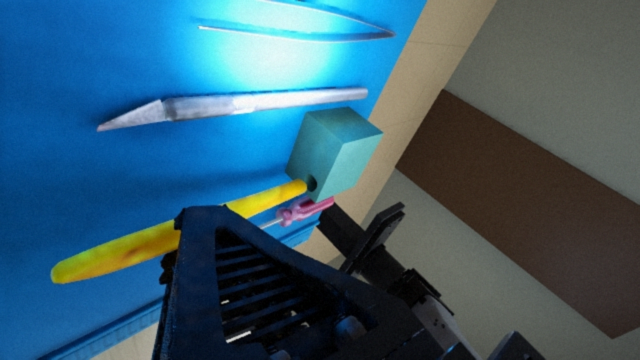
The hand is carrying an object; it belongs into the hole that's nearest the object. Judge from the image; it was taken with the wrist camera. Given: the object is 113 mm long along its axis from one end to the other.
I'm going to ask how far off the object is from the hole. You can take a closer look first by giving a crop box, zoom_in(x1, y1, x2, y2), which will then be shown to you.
zoom_in(250, 140, 350, 240)
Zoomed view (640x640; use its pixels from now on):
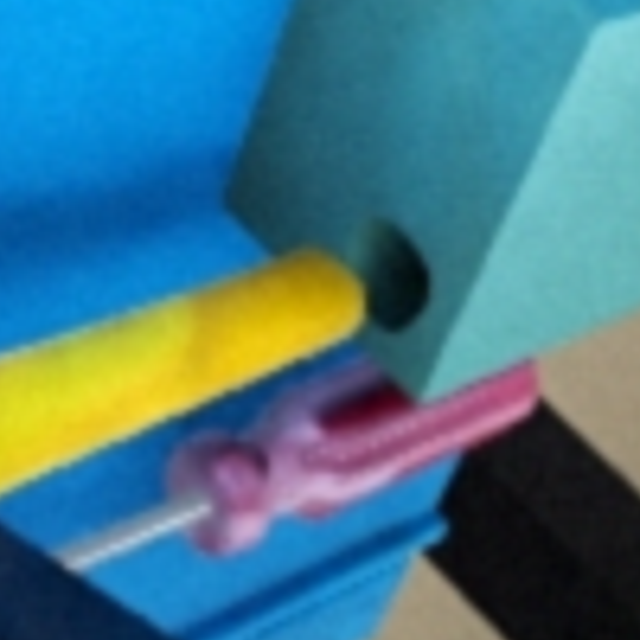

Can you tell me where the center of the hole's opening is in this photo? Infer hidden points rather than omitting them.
(385, 274)

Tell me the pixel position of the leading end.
(336, 289)

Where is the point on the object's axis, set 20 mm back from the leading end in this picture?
(191, 345)

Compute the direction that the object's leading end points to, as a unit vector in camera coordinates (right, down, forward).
[0.54, -0.21, 0.82]

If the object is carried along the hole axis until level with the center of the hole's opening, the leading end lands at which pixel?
(386, 271)

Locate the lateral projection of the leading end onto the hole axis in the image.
(335, 292)

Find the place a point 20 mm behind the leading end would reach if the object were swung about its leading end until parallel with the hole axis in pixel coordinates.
(162, 353)

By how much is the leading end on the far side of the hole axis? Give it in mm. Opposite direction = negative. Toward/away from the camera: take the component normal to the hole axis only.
-0.2

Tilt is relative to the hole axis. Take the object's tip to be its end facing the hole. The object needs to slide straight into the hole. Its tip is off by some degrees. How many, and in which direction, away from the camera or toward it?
11 degrees, away from the camera.
